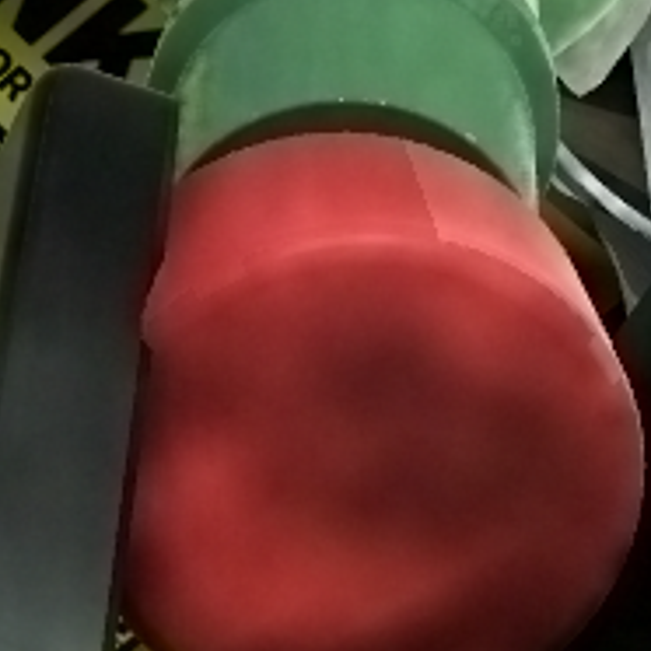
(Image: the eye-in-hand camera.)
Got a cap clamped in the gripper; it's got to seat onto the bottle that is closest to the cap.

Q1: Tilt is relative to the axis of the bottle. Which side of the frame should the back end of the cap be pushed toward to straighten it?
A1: Left

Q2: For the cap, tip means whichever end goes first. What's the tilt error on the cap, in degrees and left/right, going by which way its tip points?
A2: 7° left

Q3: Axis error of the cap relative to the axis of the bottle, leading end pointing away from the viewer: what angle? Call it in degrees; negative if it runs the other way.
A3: 5

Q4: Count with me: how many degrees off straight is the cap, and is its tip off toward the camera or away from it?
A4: 5 degrees, away from the camera.
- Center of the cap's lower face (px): [335, 374]
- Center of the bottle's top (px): [343, 279]
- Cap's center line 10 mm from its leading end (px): [357, 468]
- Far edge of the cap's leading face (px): [332, 606]
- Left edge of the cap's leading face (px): [68, 380]
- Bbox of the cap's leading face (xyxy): [70, 130, 594, 601]
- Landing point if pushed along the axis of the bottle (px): [338, 274]
